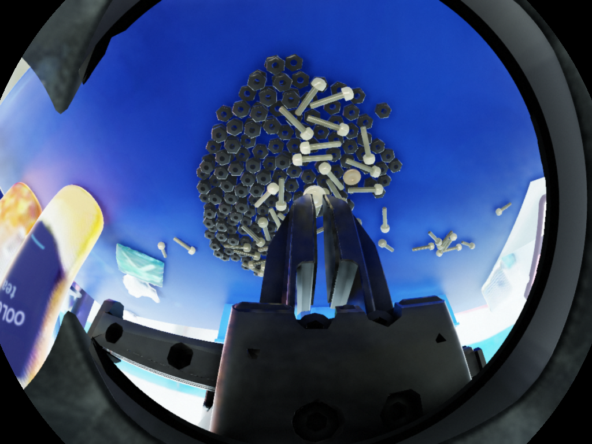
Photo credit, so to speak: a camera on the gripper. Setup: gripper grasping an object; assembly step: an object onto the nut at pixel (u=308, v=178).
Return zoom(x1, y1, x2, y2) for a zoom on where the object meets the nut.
zoom(280, 140, 380, 240)
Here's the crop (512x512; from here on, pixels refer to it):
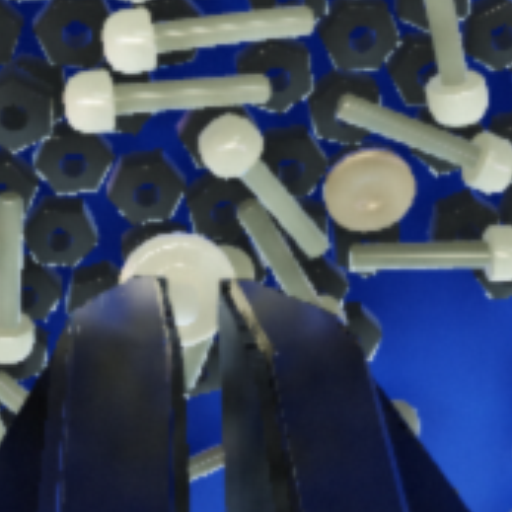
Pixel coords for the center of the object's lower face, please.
(177, 287)
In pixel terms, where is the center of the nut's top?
(147, 195)
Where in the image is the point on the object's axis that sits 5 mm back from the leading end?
(180, 307)
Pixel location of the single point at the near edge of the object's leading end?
(170, 232)
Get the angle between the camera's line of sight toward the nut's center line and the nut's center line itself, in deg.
31°
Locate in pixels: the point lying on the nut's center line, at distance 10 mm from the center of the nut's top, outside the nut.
(153, 247)
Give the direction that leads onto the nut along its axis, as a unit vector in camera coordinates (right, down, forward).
[-0.01, -0.68, 0.74]
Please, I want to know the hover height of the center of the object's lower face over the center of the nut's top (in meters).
0.013 m
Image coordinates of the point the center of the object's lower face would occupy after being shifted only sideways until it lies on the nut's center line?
(154, 262)
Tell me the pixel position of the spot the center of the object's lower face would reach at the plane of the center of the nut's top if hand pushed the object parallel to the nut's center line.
(168, 218)
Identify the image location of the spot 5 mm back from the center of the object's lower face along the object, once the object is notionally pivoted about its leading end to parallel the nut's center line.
(181, 317)
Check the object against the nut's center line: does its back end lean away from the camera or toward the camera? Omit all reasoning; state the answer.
toward
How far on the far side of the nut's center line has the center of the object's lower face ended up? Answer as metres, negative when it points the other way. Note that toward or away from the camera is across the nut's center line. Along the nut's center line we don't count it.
0.003
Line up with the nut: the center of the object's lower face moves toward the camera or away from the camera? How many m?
toward, 0.003 m
